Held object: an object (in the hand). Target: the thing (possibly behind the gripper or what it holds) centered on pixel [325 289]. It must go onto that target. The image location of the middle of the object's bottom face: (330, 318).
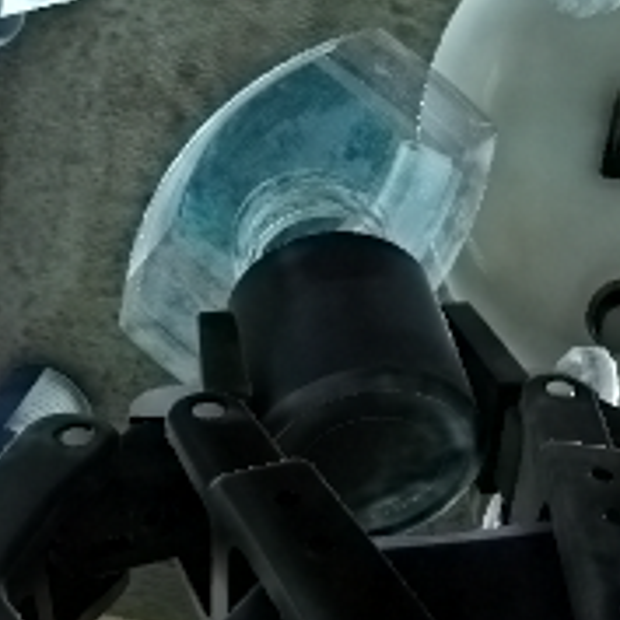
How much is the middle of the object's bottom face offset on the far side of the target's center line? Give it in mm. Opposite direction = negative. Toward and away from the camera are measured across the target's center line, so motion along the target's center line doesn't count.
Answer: 3.1
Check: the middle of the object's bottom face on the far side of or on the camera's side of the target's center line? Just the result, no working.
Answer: far side
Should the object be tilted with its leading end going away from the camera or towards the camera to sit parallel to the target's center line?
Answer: away
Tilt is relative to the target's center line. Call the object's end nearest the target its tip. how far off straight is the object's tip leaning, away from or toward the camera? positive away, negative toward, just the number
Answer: -21.1°
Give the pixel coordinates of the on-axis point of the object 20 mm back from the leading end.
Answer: (347, 383)
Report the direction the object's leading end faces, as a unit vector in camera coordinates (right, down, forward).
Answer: [-0.03, -0.54, 0.84]
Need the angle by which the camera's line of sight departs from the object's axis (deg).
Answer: 37.6
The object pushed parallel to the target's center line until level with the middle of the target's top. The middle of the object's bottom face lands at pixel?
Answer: (326, 304)
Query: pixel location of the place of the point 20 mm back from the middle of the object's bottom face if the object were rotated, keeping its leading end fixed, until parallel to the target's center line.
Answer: (339, 349)
